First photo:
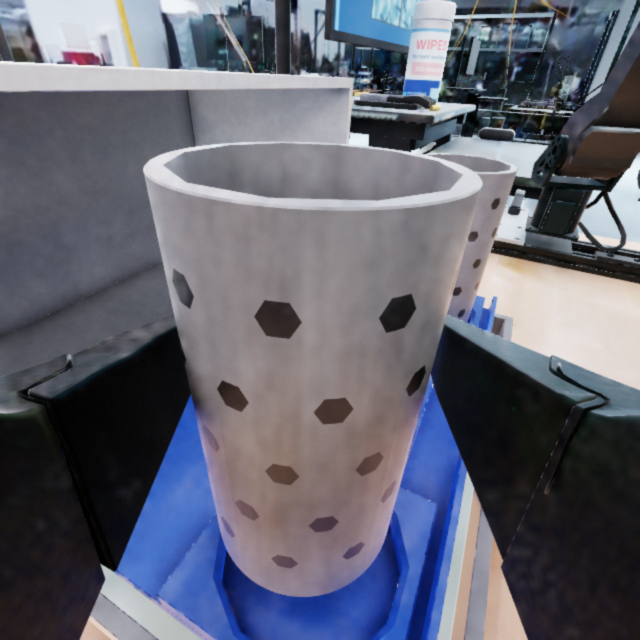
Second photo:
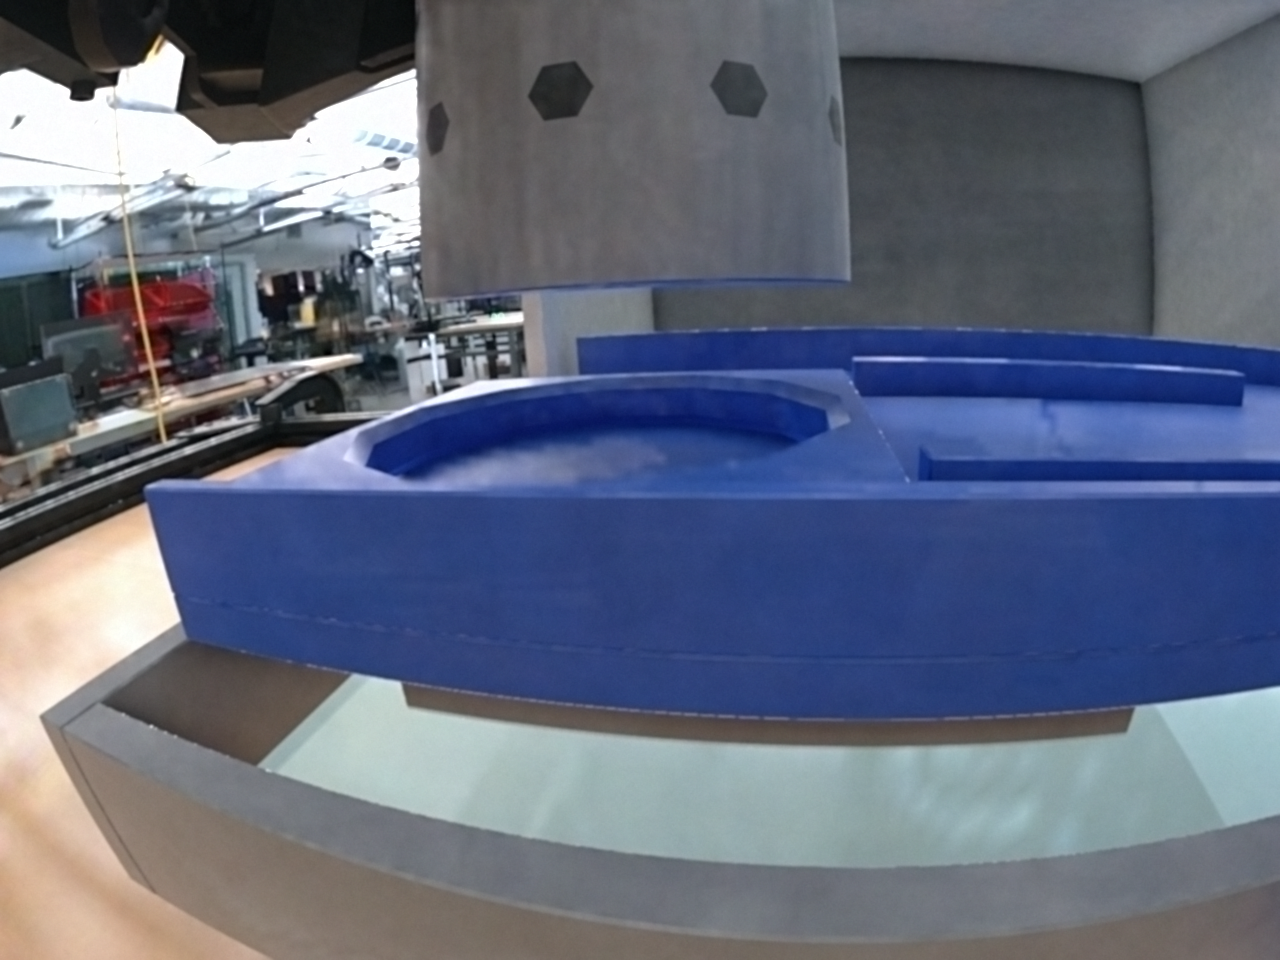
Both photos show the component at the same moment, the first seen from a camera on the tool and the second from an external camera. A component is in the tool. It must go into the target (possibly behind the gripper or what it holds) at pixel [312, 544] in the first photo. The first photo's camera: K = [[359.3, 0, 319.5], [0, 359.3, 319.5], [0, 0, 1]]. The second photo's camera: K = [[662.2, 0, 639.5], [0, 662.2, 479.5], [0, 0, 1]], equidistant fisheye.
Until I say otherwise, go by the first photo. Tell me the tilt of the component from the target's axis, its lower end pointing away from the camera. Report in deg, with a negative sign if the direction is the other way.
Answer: -1
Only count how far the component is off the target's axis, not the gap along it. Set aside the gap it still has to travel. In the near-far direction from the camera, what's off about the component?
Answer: It's too far from the camera.
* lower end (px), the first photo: (305, 497)
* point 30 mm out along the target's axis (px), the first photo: (314, 497)
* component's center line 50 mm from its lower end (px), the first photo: (308, 392)
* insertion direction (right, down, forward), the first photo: [-0.04, 0.83, 0.56]
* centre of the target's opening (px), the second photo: (595, 410)
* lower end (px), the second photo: (637, 286)
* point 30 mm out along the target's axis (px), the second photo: (578, 188)
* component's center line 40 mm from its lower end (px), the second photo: (624, 18)
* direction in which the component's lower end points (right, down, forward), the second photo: [0.04, 0.96, 0.28]
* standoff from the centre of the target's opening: 16.3 mm
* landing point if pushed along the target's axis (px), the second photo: (644, 401)
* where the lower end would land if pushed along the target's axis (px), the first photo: (304, 521)
